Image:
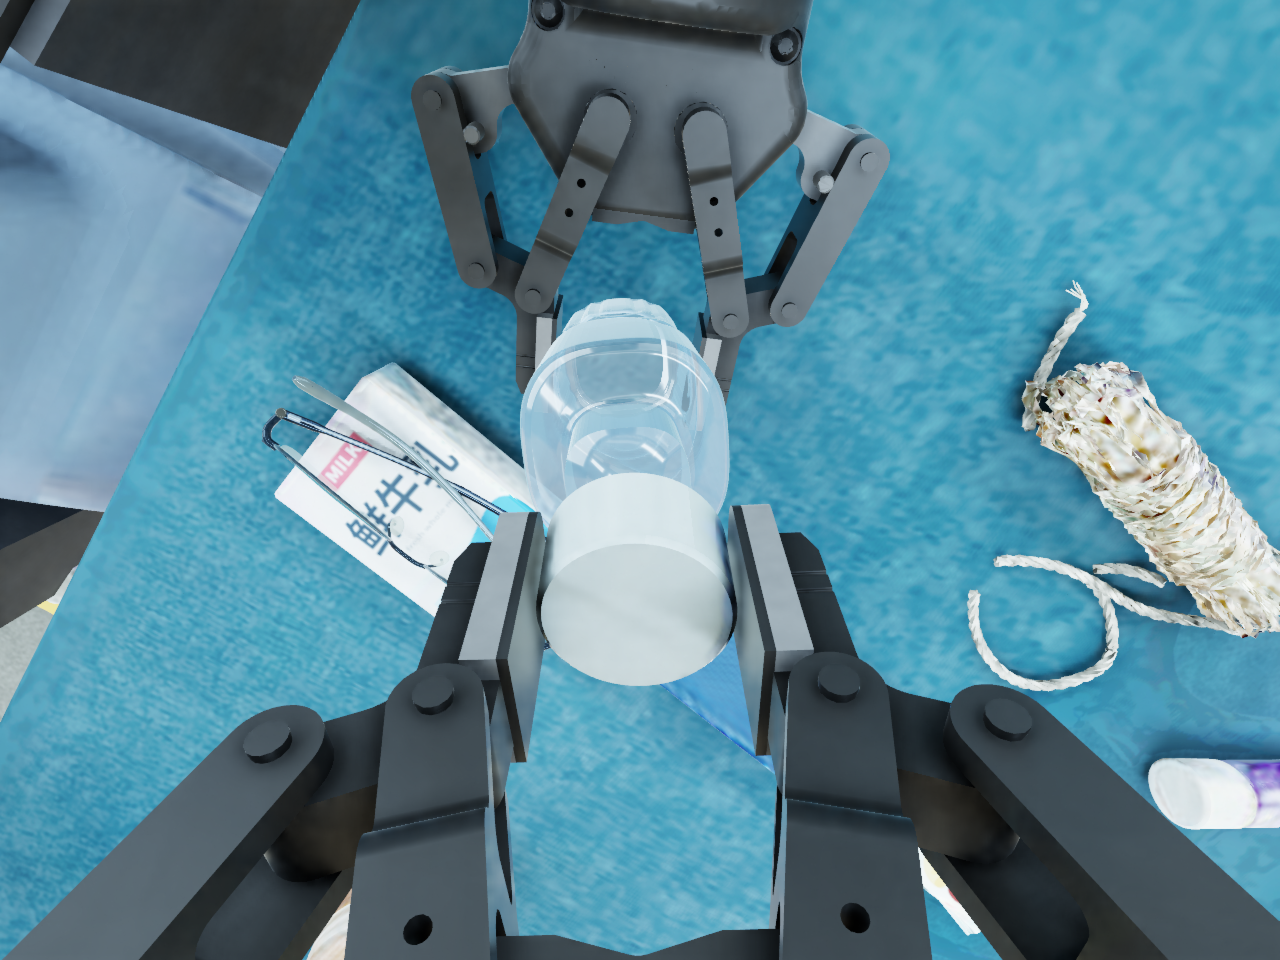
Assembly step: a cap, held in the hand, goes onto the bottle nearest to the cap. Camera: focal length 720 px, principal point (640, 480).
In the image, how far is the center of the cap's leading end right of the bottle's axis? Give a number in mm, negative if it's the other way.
+0.7
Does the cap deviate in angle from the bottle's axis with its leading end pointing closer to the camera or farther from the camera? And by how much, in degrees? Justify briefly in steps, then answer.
If it were straight, the cap would be seen about 23° from end-on
It's seen about 39° from end-on
Its back end leans 39 - 23 = 16° farther from the camera, so its leading end points closer to the camera
So: 16 degrees closer
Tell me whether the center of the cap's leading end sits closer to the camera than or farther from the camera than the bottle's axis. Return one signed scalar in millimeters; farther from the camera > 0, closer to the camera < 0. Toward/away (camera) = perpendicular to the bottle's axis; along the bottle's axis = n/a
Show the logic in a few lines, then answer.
Leading end at (636, 549), bottle at (628, 490)
Gap along the axis ≈ 12.5 mm
Pushed straight on, it lands at (634, 525)
Its miss has a component of 35.2 px farther from the camera
Scale that way ≈ 4.67 px/mm
Offset = 35.2 / 4.67 = 7.5 mm
So: +7.5
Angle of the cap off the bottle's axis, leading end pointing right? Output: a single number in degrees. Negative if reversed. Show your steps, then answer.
Leading end at (636, 549)
10 mm back along its center line: (636, 586)
If it were straight, that would be at (638, 572)
The difference has a component of 2.7 px left
At about 5.74 px/mm, that's 2.7 / 5.74 = 0.5 mm
Its back end leans asin(0.5 / 10) = 3° that way, so its leading end points right
So: +3
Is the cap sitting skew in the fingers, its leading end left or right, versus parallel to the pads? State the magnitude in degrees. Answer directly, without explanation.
1 degree right
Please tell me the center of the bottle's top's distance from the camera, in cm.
14.4 cm
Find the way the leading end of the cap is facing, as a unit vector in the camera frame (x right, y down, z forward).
[0.00, -0.56, 0.83]
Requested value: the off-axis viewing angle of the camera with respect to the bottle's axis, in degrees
18
